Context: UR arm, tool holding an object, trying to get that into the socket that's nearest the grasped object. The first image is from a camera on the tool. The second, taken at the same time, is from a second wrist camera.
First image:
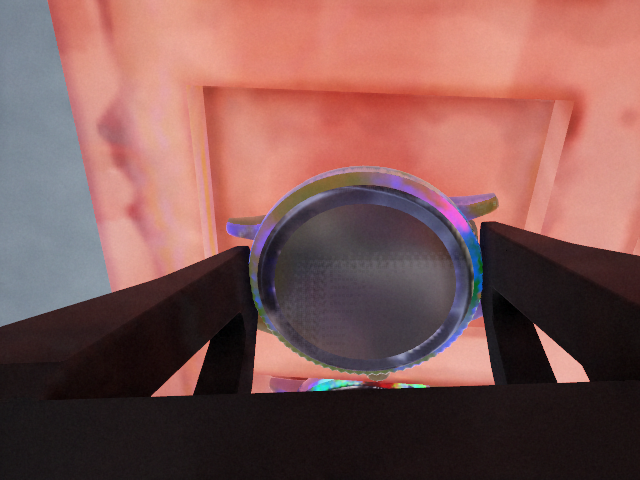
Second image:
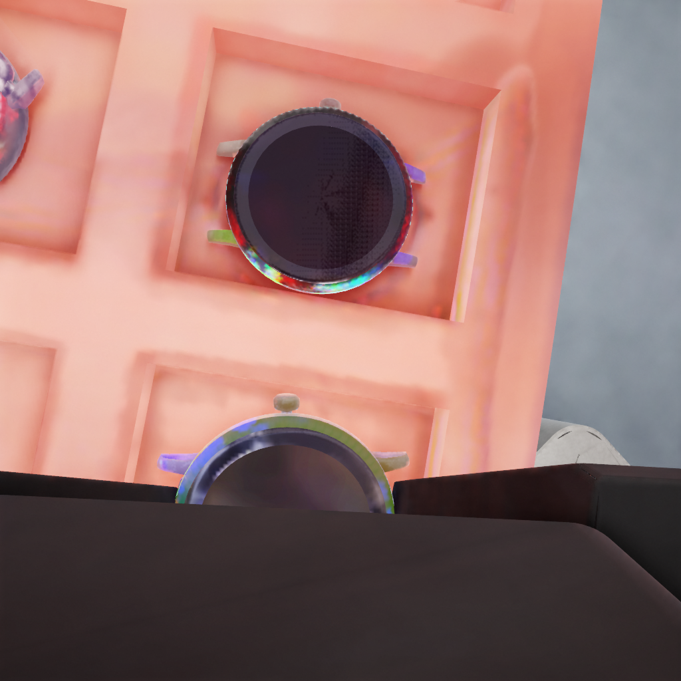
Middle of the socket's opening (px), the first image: [368, 220]
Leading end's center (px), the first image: [365, 256]
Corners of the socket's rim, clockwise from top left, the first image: [181, 83], [575, 99], [518, 330], [210, 312]
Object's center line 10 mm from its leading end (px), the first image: [364, 283]
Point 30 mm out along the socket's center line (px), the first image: [363, 329]
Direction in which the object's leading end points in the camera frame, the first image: [0.08, -0.46, 0.88]
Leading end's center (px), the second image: [285, 504]
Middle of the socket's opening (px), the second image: [280, 513]
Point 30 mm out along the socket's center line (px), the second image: [286, 553]
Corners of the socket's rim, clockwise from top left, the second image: [144, 359], [450, 409], [411, 662], [95, 627]
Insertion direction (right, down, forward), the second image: [-0.13, 0.04, 0.99]
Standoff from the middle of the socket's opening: 7 mm
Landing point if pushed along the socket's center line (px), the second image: [283, 497]
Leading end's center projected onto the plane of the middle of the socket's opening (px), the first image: [366, 234]

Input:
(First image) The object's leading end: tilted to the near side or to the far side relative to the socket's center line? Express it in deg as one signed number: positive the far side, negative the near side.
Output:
11

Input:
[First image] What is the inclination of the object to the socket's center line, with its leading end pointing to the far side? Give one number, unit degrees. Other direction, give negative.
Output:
11

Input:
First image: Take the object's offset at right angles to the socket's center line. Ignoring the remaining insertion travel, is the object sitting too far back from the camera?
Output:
Yes.

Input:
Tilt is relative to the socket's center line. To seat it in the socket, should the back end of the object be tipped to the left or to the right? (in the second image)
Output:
right

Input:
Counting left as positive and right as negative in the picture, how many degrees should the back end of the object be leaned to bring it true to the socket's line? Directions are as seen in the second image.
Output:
-2°

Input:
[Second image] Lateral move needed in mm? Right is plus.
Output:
-1 mm
